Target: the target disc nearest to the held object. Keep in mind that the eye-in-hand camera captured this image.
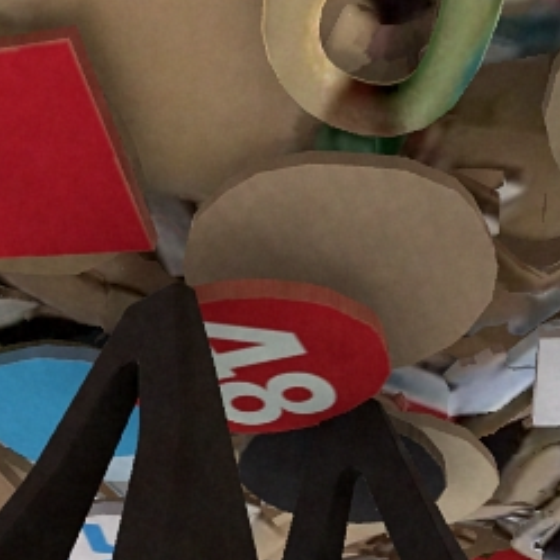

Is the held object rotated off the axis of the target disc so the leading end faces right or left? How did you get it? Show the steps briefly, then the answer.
Leading end at [250, 357]
10 mm back along its center line: [250, 402]
If it were straight, that would be at [244, 398]
The difference has a component of 6.0 px right
At about 5.13 px/mm, that's 6.0 / 5.13 = 1.2 mm
Its tail end leans asin(1.2 / 10) = 7° that way, so its leading end points left
Final answer: Left
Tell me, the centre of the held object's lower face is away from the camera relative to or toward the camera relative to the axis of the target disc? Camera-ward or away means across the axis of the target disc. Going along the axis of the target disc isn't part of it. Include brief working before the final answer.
Leading end at [250, 357], target disc at [339, 286]
Gap along the axis ≈ 7.9 mm
Pushed straight on, it lands at [255, 327]
Its miss has a component of 50.2 px away from the camera
Scale that way ≈ 3.23 px/mm
Offset = 50.2 / 3.23 = 15.5 mm
Final answer: Away
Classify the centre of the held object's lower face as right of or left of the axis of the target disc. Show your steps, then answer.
Leading end at [250, 357], target disc at [339, 286]
Gap along the axis ≈ 7.9 mm
Pushed straight on, it lands at [255, 327]
Its miss has a component of 78.8 px left
Scale that way ≈ 4.95 px/mm
Offset = 78.8 / 4.95 = 15.9 mm
Final answer: Left
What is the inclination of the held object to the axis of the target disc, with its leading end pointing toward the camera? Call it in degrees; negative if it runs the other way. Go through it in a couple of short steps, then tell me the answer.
If it were straight, the held object would be seen about 54° from end-on
It's seen about 60° from end-on
Its tail end leans 60 - 54 = 6° away from the camera, so its leading end points toward the camera
Final answer: +6
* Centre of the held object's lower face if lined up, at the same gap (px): [337, 317]
